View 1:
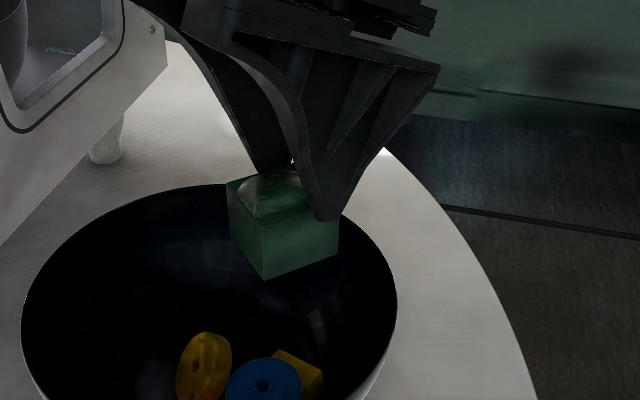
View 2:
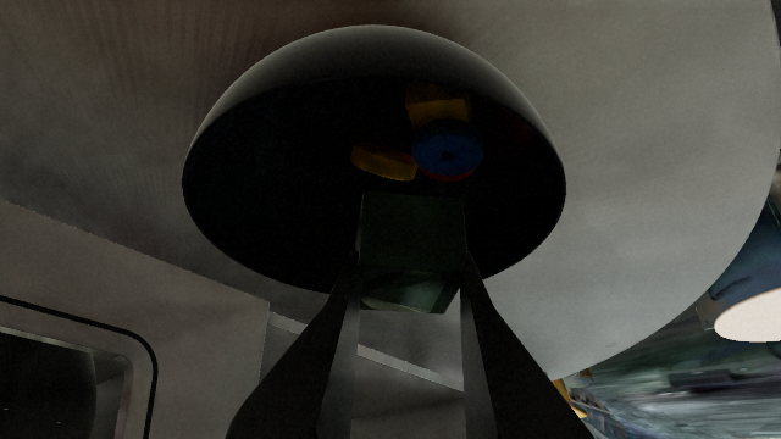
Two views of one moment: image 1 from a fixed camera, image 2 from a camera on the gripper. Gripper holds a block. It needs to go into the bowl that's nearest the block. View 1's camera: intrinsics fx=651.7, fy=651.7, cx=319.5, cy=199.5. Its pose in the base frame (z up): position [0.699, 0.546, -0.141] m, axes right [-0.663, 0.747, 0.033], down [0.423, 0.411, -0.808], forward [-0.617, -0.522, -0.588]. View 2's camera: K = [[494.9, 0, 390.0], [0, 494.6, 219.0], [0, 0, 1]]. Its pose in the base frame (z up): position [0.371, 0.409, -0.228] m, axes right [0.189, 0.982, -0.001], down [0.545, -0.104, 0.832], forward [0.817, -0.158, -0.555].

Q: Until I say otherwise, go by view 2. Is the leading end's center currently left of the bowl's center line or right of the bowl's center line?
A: right

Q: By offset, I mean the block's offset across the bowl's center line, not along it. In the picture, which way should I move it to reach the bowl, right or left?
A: left

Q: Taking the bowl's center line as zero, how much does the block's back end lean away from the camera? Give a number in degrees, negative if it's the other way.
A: 1

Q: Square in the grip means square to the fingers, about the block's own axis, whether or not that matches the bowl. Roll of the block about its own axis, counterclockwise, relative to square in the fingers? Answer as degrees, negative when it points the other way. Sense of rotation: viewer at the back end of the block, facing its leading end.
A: -10

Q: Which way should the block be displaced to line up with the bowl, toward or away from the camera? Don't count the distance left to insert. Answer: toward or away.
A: away

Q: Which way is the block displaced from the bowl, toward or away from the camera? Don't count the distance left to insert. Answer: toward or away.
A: toward
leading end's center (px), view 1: x=283, y=244
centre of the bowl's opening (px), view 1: x=215, y=287
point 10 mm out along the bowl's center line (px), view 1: x=213, y=271
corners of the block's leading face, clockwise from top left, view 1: x=229, y=234, x=300, y=211, x=338, y=254, x=263, y=282
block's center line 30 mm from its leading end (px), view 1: x=281, y=191
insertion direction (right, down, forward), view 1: [-0.03, 0.81, 0.59]
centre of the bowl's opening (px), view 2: x=375, y=220
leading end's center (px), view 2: x=405, y=222
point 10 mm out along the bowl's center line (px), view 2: x=375, y=238
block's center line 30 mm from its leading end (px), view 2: x=406, y=291
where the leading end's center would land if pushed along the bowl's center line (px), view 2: x=404, y=180
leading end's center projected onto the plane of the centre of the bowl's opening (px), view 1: x=283, y=277
